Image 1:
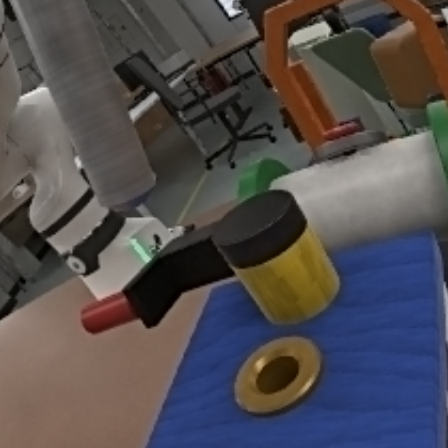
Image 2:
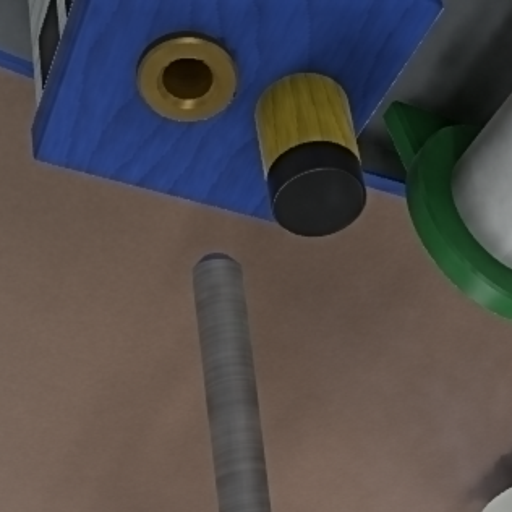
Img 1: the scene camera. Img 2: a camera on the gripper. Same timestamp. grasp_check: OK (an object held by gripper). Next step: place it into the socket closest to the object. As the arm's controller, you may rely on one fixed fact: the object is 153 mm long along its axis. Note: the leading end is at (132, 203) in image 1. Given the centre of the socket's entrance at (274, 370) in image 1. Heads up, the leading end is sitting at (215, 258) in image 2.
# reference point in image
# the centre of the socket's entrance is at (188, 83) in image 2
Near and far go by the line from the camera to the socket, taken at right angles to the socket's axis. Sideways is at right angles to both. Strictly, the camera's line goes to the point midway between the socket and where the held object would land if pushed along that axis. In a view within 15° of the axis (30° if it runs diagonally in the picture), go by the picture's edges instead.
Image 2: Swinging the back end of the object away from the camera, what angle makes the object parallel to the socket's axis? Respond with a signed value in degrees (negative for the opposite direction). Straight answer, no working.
-16
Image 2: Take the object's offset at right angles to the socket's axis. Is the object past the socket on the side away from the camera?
No
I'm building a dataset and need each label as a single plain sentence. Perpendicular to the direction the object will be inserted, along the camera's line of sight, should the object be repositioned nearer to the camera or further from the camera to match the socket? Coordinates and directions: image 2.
It should be repositioned further from the camera.
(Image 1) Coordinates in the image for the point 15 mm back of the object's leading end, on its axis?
(90, 104)
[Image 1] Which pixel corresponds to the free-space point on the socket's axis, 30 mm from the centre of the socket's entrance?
(173, 238)
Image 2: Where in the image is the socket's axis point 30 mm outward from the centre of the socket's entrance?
(209, 227)
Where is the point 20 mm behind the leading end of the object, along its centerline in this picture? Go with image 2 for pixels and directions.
(230, 384)
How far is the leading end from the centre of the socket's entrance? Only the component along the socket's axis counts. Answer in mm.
37 mm
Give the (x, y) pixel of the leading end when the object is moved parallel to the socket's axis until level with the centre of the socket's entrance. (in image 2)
(189, 75)
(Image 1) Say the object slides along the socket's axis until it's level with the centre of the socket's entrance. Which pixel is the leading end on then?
(266, 374)
